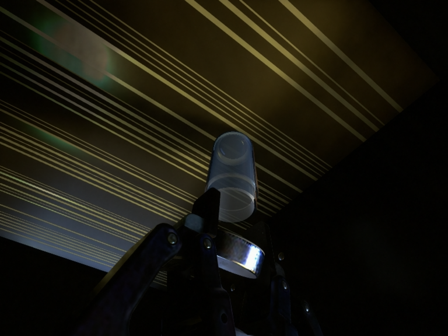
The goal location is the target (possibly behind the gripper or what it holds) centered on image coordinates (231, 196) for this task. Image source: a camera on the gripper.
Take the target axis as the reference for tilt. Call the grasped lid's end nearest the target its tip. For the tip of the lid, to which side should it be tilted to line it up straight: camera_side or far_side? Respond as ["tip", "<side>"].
["tip", "far_side"]
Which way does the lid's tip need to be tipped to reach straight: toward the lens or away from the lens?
Away from the lens, by 21°.
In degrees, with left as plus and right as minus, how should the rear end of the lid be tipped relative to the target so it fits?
-18°
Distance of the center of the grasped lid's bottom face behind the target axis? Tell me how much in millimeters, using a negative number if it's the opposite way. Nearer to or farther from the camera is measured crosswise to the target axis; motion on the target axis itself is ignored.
0
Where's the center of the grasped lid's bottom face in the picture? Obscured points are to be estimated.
(230, 242)
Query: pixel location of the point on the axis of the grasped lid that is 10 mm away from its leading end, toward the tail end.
(224, 258)
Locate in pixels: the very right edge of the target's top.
(258, 197)
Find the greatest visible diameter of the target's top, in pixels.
53 px
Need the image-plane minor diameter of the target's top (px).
38 px
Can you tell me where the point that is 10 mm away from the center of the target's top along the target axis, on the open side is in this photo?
(230, 205)
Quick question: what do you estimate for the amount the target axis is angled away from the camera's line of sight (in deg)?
43 degrees
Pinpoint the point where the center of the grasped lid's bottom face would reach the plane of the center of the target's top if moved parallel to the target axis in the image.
(231, 196)
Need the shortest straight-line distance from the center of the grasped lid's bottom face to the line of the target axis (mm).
0 mm
